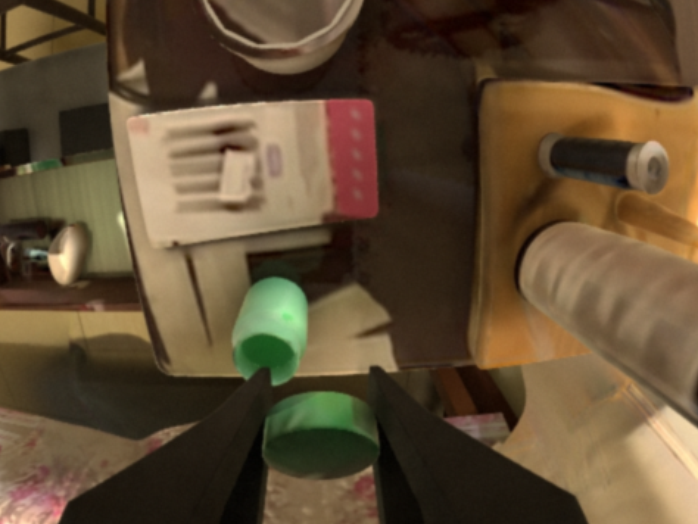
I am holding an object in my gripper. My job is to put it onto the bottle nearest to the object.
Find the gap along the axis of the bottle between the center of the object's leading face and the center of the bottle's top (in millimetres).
41
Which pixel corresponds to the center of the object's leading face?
(320, 422)
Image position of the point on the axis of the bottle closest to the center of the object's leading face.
(251, 440)
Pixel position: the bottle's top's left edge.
(231, 357)
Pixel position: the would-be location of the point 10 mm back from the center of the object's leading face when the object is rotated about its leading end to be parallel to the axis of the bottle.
(321, 449)
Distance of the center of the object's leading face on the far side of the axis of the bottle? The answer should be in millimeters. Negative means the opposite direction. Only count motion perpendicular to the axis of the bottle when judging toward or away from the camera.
-9
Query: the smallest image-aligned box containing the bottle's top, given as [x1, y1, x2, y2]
[231, 331, 299, 387]
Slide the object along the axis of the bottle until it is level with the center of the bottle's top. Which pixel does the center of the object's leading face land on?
(318, 343)
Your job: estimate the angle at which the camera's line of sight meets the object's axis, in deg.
58
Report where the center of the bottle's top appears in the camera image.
(265, 360)
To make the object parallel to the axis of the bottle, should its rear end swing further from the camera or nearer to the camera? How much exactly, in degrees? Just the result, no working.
14° nearer
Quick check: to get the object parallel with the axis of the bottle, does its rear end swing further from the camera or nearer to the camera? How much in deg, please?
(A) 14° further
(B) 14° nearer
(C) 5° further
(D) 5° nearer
B
